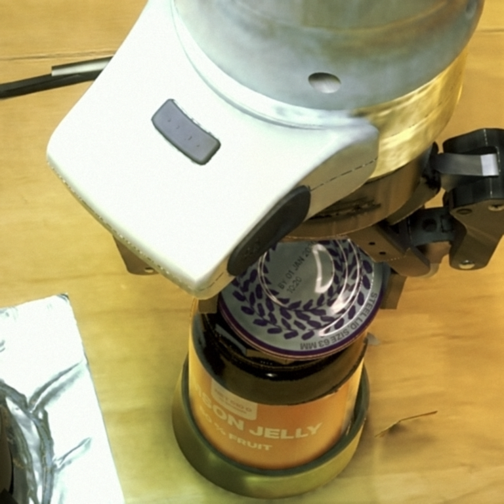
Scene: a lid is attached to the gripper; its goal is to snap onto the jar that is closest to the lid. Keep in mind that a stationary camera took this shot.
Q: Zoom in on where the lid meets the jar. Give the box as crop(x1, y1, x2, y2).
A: crop(130, 130, 430, 430)
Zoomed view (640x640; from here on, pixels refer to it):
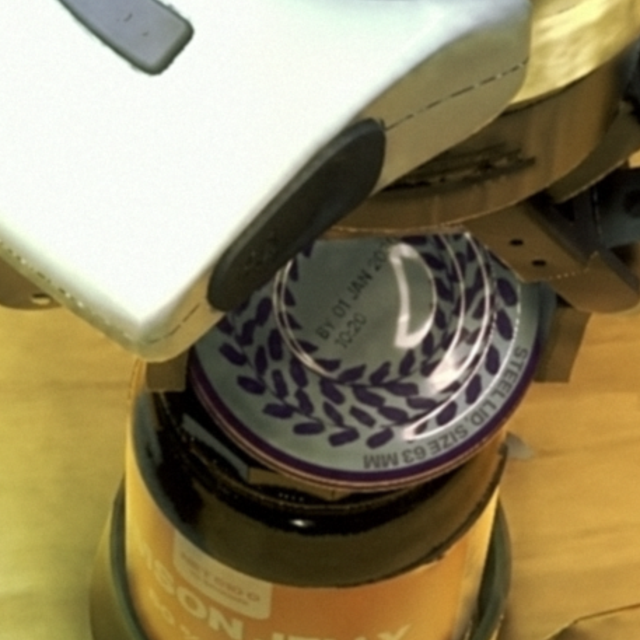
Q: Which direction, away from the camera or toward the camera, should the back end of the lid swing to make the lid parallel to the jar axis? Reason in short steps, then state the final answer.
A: If it were straight, the lid would be seen about 27° from end-on
It's seen about 11° from end-on
Its back end leans 27 - 11 = 16° toward the camera, so its bottom points away from the camera
=> away
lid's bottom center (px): (360, 306)
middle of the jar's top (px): (325, 333)
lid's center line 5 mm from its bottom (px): (362, 301)
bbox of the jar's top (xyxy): [161, 188, 490, 484]
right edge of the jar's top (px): (490, 350)
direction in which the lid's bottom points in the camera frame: [-0.03, 0.19, 0.98]
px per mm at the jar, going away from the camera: 5.0
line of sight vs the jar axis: 26°
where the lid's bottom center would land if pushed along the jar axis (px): (356, 342)
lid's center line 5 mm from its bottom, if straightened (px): (362, 293)
